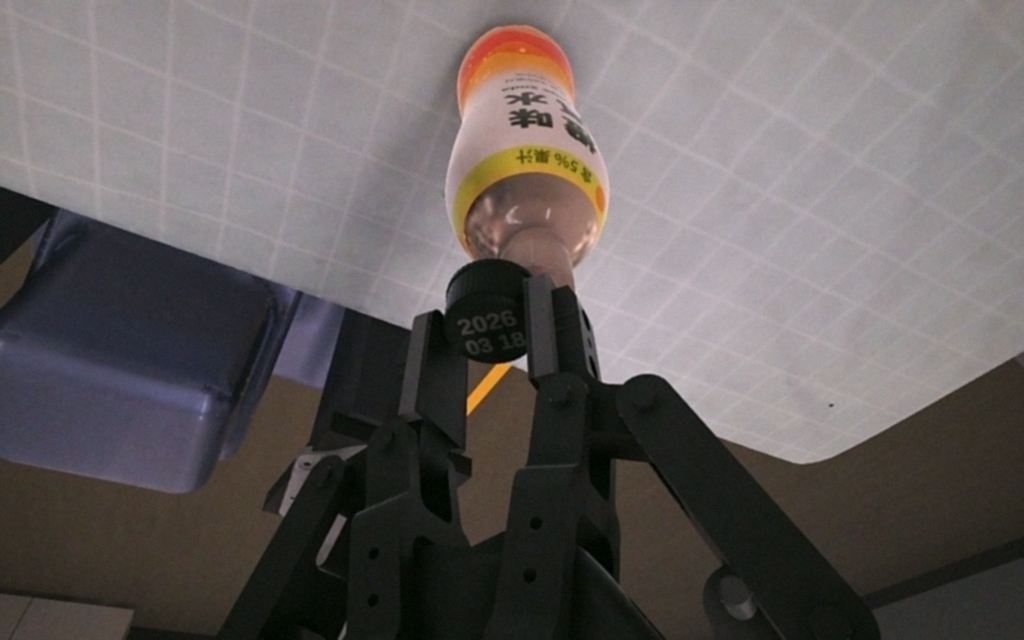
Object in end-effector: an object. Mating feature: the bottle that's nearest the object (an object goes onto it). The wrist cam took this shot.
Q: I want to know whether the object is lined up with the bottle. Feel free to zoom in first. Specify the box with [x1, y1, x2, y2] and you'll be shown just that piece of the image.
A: [370, 110, 650, 390]
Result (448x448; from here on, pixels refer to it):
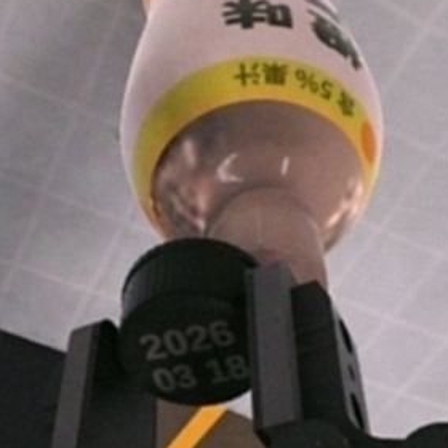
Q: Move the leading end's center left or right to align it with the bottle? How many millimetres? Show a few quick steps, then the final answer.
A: Leading end at (199,300), bottle at (268,295)
Gap along the axis ≈ 5.7 mm
Pushed straight on, it lands at (199,281)
Its miss has a component of 68.3 px left
Scale that way ≈ 4.88 px/mm
Offset = 68.3 / 4.88 = 14.0 mm
Answer: 14.0 mm right
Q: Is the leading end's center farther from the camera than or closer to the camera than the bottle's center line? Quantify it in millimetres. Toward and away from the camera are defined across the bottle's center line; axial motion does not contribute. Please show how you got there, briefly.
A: Leading end at (199,300), bottle at (268,295)
Gap along the axis ≈ 5.7 mm
Pushed straight on, it lands at (199,281)
Its miss has a component of 18.3 px closer to the camera
Scale that way ≈ 3.68 px/mm
Offset = 18.3 / 3.68 = 5.0 mm
Answer: 5.0 mm closer
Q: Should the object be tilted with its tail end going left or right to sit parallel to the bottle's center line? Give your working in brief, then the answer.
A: Leading end at (199,300)
10 mm back along its center line: (196,333)
If it were straight, that would be at (200,335)
The difference has a component of 3.9 px left
At about 5.27 px/mm, that's 3.9 / 5.27 = 0.7 mm
Its tail end leans asin(0.7 / 10) = 4° that way, so its leading end points right
Answer: right
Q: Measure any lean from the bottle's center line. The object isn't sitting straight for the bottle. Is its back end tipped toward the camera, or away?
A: Toward
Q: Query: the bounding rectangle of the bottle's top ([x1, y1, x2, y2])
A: [208, 247, 327, 337]
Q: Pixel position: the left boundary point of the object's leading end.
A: (123,301)
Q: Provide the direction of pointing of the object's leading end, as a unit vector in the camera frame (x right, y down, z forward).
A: [0.04, -0.65, 0.75]
